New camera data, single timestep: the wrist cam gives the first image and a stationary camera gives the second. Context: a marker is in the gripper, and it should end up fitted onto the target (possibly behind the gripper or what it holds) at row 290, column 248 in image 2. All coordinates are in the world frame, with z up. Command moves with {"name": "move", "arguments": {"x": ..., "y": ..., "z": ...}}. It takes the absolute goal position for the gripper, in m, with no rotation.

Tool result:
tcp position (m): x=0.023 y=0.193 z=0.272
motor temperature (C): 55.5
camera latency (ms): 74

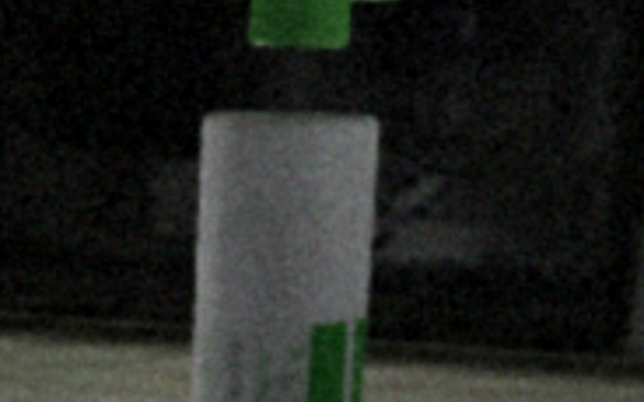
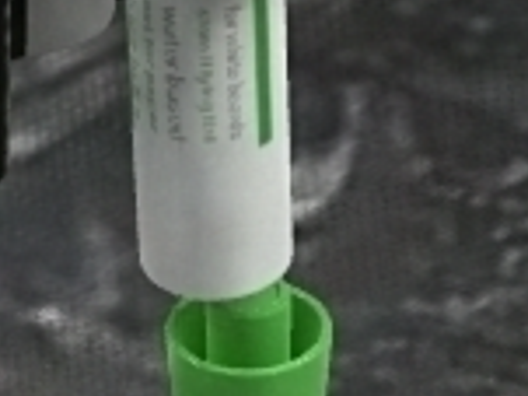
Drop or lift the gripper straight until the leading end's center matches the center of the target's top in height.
{"name": "move", "arguments": {"x": 0.023, "y": 0.193, "z": 0.266}}
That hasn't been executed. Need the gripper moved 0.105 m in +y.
{"name": "move", "arguments": {"x": 0.023, "y": 0.298, "z": 0.272}}
